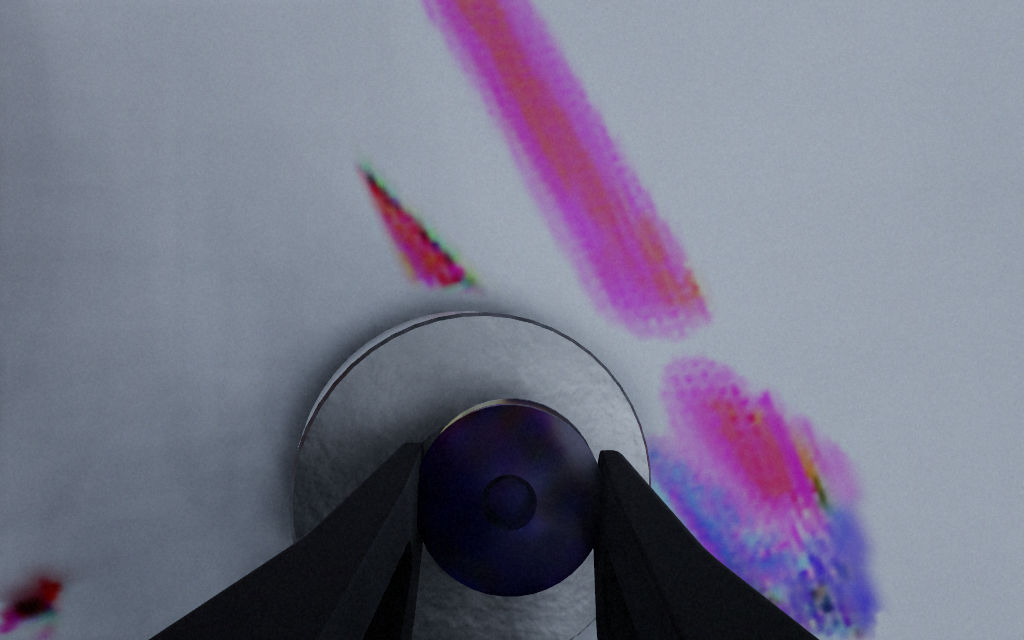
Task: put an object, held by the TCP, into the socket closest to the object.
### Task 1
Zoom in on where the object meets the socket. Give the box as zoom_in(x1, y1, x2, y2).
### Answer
zoom_in(290, 230, 700, 640)
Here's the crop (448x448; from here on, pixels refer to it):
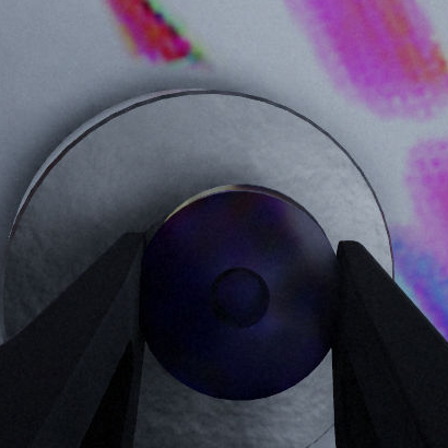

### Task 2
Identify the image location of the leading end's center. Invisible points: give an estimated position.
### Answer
(241, 278)

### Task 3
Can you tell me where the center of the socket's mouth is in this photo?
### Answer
(208, 291)

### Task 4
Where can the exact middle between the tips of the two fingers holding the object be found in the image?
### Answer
(240, 270)

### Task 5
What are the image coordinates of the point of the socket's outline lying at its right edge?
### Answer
(293, 286)

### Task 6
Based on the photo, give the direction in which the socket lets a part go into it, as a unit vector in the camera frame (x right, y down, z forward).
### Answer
[-0.22, -0.02, 0.98]

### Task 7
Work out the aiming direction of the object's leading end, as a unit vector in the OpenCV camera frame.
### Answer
[0.02, 0.00, 1.00]

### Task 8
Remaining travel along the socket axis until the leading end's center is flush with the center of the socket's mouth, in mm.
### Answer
12.7 mm

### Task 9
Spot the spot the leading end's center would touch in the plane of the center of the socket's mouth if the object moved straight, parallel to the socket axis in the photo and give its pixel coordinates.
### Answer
(223, 259)

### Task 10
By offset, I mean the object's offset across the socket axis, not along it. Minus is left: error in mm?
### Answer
2.5 mm

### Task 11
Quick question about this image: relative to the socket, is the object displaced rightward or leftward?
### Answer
It's displaced rightward.

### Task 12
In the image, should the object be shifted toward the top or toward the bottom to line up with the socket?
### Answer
Toward the bottom

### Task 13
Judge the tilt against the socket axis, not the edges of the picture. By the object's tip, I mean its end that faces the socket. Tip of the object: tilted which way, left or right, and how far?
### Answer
13.9° to the right
